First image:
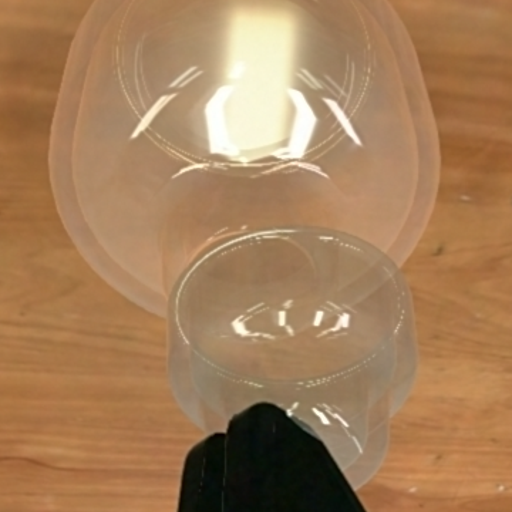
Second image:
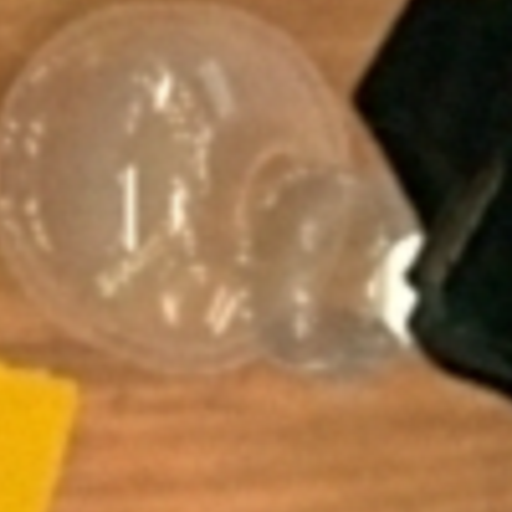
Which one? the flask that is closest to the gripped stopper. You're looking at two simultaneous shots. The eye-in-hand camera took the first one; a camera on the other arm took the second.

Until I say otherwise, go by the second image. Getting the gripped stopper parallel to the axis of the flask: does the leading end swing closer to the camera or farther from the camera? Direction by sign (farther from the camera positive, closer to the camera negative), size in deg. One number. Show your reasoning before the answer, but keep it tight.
Leading end at [313, 269]
20 mm back along its center line: [378, 281]
If it were straight, that would be at [379, 287]
The difference has a component of 1.4 px closer to the camera
At about 4.03 px/mm, that's 1.4 / 4.03 = 0.3 mm
Its rear end leans asin(0.3 / 20) = 1° that way, so its leading end points farther from the camera
Answer: -1

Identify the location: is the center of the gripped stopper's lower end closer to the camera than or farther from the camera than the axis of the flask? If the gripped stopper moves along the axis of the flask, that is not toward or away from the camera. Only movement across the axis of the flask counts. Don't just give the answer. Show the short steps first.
The second image: leading end at [313, 269], flask at [291, 210]
The first image: leading end at [290, 311], flask at [251, 288]
Let g be the gap along the axis, d the offset away from the second image's camera, and s the offset downward in the second image
s ≈ 9.7 mm
In the second image it looks 6.2 mm out along the axis: 0.62 g + 0.78 d - 0.02 s = 6.2
In the first image it looks 3.8 mm out along the axis: 0.68 g - 0.22 d - 0.7 s = 3.8
Solving: g = 14.5 mm, d = -3.3 mm
Answer: closer

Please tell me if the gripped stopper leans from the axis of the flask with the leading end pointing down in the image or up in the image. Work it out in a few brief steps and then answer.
Leading end at [313, 269]
20 mm back along its center line: [378, 281]
If it were straight, that would be at [379, 287]
The difference has a component of 5.6 px up in the image
At about 5.81 px/mm, that's 5.6 / 5.81 = 1.0 mm
Its rear end leans asin(1.0 / 20) = 3° that way, so its leading end points down in the image
Answer: down

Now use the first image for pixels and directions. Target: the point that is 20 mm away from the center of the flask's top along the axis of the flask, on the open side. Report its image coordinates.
[254, 373]

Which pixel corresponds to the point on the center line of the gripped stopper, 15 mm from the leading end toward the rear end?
[295, 384]

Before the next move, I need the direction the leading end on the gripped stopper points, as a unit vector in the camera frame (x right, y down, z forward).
[-0.09, -0.75, 0.66]

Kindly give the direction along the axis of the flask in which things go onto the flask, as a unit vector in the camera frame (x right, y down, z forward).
[-0.09, -0.71, 0.70]

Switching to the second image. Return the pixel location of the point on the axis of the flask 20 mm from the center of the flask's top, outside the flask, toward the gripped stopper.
[354, 224]

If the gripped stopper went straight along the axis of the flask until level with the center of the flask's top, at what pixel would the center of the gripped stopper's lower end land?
[269, 258]

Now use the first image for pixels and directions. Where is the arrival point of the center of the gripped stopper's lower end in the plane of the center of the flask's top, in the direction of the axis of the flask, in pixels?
[286, 251]

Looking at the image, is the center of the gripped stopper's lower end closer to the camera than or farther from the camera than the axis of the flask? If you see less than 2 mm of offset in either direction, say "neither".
closer

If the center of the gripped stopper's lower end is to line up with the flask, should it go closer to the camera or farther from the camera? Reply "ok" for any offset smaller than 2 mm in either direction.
farther

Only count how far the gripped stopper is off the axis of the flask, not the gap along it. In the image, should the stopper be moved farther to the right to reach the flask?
No

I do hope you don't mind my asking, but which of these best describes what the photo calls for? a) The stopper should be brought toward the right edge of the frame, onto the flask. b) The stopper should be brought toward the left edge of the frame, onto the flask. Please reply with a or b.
b

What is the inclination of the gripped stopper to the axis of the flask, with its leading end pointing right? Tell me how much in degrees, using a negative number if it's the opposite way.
0
